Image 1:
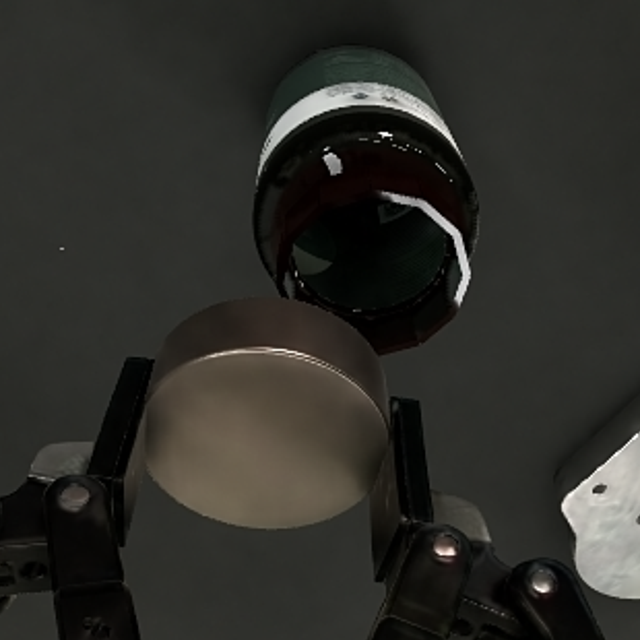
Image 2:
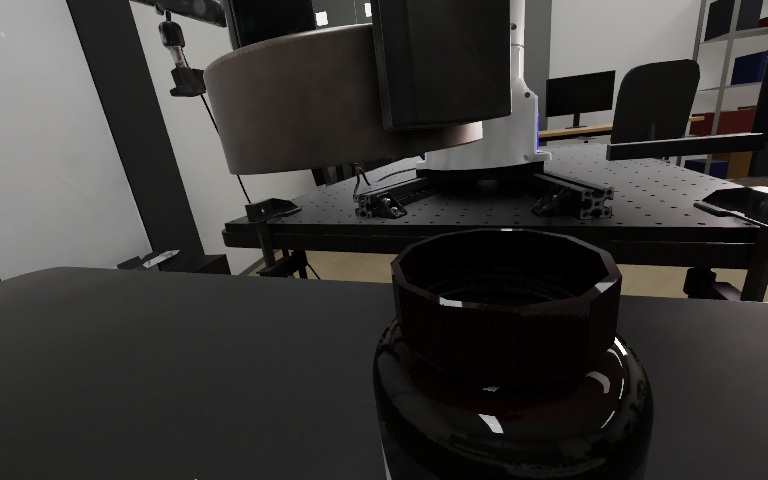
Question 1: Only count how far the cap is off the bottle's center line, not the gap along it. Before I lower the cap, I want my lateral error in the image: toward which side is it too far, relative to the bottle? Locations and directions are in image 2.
The left.
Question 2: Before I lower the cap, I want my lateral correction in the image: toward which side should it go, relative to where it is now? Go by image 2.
The right.
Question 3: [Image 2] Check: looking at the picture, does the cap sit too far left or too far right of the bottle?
Too far left
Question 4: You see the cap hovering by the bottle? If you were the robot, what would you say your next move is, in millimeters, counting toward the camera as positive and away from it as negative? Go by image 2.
+3.0 mm
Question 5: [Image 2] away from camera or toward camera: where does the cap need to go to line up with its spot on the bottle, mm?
toward camera, 3.0 mm
